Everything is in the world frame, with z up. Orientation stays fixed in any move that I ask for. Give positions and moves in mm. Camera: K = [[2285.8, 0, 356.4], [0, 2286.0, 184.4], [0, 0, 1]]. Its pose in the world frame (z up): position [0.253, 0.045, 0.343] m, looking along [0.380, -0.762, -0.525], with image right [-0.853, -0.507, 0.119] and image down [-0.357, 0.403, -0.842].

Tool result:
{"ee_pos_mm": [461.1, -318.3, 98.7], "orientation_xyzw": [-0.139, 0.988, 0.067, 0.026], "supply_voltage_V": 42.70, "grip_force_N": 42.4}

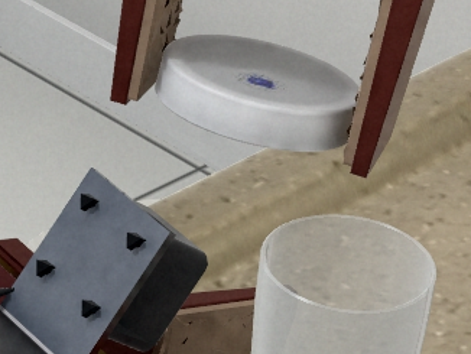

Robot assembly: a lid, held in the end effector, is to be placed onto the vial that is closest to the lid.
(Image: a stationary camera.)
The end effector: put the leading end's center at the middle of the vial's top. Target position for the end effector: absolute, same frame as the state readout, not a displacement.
[441.5, -333.3, 61.0]

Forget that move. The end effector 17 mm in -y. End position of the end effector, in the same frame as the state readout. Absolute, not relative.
[461.1, -335.3, 98.7]
